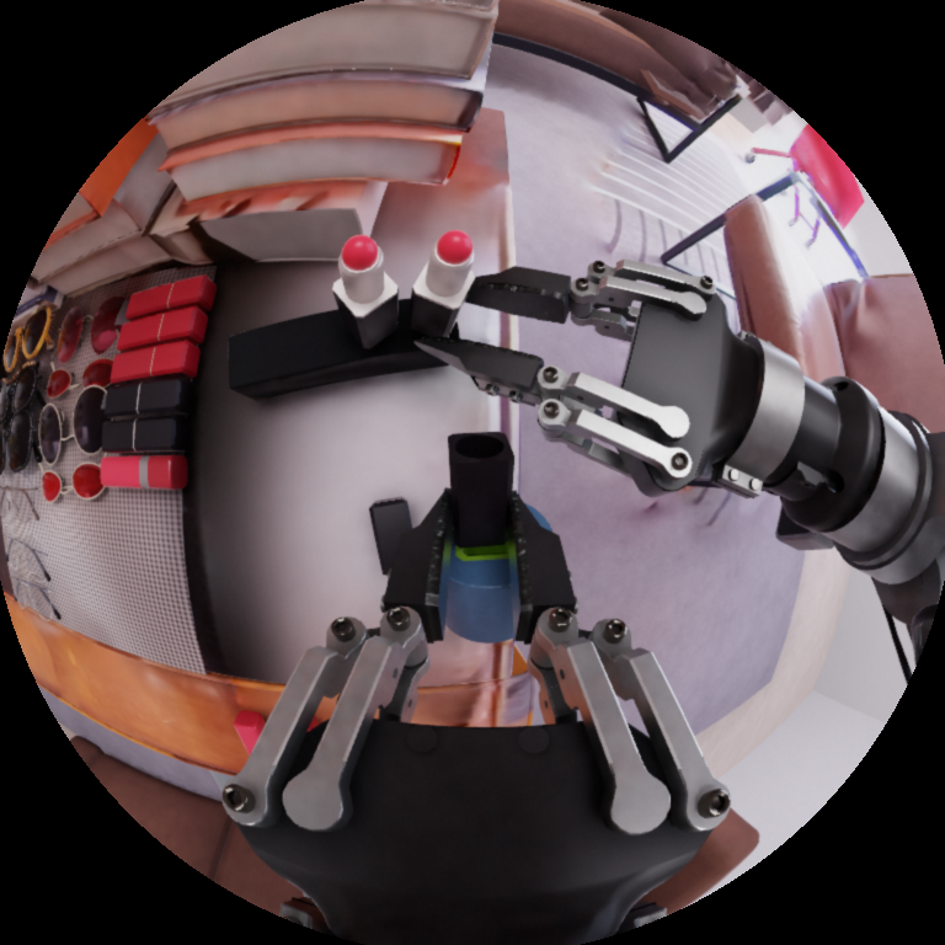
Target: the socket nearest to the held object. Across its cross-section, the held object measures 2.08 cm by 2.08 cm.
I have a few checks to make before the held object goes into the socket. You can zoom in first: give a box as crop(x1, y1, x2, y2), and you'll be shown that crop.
crop(400, 410, 560, 570)
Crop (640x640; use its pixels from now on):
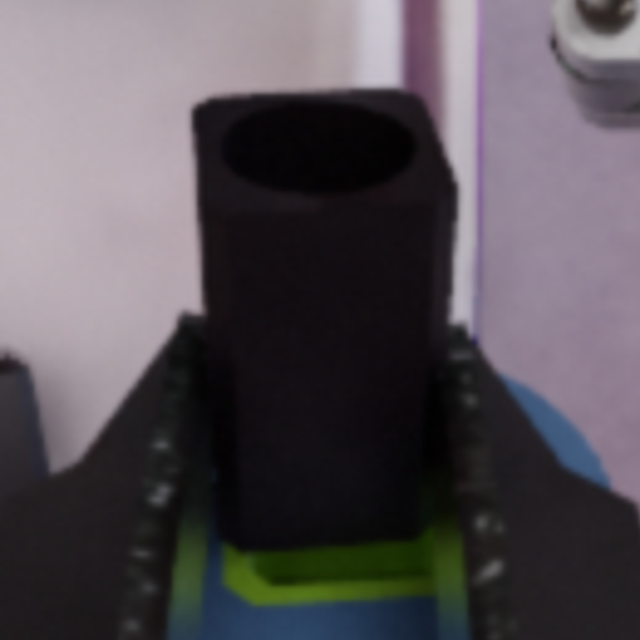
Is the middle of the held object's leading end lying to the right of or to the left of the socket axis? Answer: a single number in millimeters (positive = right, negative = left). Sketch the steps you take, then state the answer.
Leading end at [318, 487], socket at [356, 500]
Gap along the axis ≈ 1.5 mm
Pushed straight in, it lands at [318, 498]
Its miss has a component of 38.1 px left
Scale that way ≈ 9.9 px/mm
Offset = 38.1 / 9.9 = 3.8 mm
Final answer: -3.8
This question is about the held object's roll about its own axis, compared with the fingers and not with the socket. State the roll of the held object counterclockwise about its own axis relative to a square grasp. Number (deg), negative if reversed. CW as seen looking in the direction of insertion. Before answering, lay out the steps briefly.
Across its leading end, its midline runs from [220, 494] to [414, 480]
Square in the fingers, that would run from [220, 487] to [415, 487]
So it's rolled about 7° counterclockwise
Final answer: 7
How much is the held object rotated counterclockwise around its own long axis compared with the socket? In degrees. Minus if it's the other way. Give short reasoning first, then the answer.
Across its leading end, its midline runs from [220, 494] to [414, 480]
Matched to the socket, that would run from [219, 491] to [415, 484]
So it's rolled about 3° counterclockwise
Final answer: 3
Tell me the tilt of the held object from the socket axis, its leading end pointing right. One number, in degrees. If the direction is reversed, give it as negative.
-1
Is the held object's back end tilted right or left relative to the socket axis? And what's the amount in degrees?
right, 1 deg
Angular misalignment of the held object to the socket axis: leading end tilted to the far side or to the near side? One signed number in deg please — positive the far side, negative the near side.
-1
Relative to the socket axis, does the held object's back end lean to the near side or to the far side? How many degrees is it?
far side, 1 deg
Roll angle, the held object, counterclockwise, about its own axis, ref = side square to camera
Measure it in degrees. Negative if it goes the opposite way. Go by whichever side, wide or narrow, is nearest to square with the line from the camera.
6
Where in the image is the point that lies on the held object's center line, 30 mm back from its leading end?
[318, 234]
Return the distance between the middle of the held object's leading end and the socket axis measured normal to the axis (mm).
3.9 mm
